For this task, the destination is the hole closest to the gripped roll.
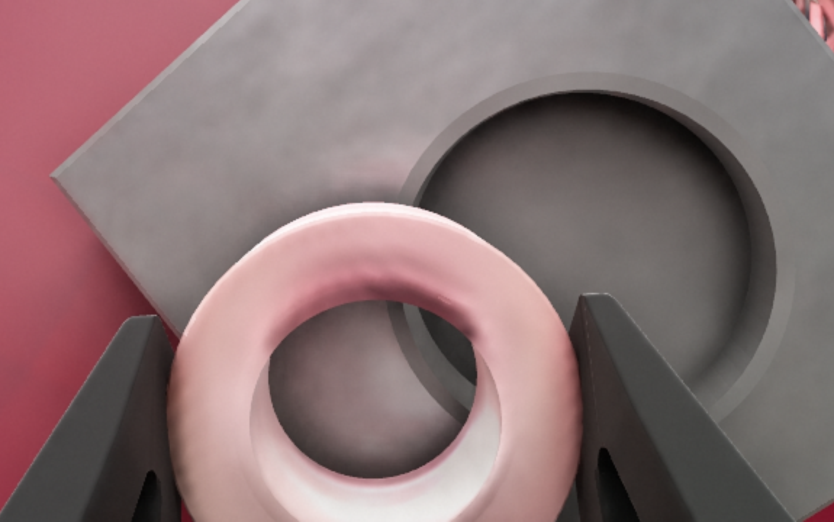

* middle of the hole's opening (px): (581, 275)

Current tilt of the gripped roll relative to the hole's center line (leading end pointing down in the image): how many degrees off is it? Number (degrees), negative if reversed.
+2.2
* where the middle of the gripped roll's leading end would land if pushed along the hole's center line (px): (379, 365)

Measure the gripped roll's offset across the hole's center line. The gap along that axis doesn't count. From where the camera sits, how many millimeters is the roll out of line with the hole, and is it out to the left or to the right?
25.6 mm, to the left

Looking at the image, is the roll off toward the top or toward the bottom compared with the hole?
It's off toward the bottom of the image.
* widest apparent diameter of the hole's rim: 377 px
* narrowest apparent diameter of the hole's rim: 359 px
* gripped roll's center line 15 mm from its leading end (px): (375, 414)

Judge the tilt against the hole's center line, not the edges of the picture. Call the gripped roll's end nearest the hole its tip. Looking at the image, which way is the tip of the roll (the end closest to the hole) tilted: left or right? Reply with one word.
left

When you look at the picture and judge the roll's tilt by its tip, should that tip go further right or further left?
The tip should go further right.
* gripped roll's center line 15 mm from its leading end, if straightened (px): (349, 419)
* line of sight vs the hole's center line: 11.1°
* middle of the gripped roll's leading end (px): (372, 377)
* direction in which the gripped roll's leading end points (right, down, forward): [-0.01, -0.09, 1.00]

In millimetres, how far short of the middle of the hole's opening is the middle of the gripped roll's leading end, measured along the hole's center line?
Can't tell exactly when looking along the axis: about 4 to 16 mm. A look from the side would help.
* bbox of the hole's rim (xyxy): [399, 89, 775, 449]
